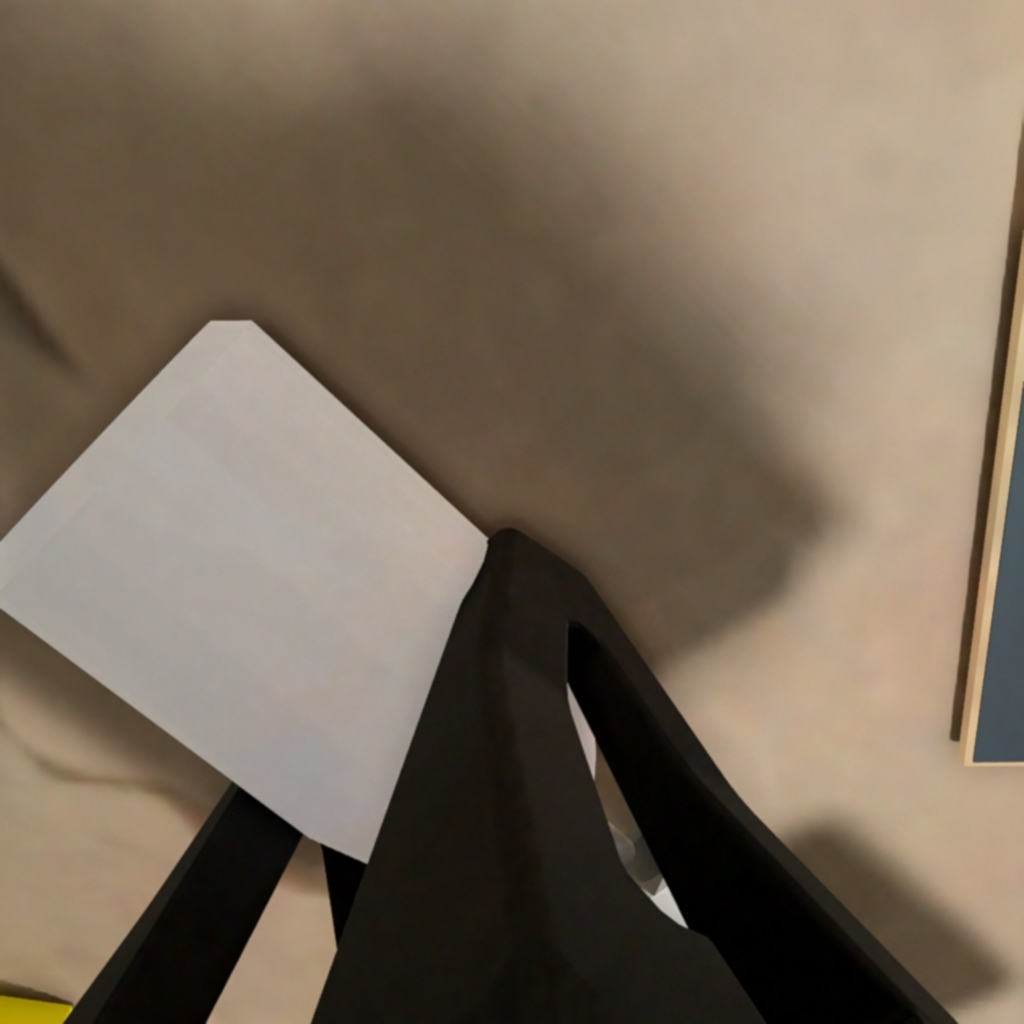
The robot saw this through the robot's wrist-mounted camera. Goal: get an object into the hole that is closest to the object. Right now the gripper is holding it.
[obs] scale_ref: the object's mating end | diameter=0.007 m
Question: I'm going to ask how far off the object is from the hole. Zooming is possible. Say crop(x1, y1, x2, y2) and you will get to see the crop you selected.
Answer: crop(530, 760, 730, 960)
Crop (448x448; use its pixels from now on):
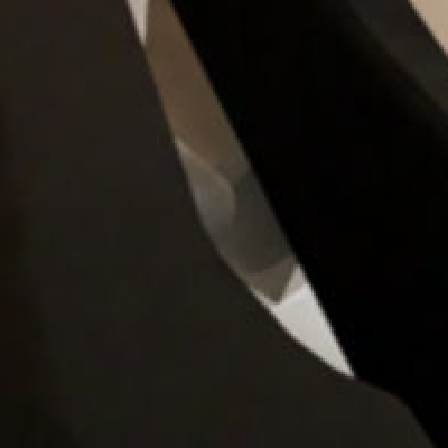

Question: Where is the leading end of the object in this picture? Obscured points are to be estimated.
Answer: (188, 230)

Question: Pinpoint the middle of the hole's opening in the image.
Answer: (271, 207)

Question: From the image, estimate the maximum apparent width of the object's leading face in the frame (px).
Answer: 123

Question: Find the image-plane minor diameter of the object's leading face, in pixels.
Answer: 70

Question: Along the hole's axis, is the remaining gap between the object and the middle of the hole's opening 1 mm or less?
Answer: yes

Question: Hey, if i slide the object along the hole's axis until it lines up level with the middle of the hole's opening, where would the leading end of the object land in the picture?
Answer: (194, 235)

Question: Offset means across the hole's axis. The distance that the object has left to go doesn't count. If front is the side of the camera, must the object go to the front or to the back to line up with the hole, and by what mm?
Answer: To the front, 4.3 mm.

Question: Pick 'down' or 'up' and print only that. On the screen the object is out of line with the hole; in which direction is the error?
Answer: down

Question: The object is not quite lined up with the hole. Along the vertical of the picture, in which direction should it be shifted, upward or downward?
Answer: Upward
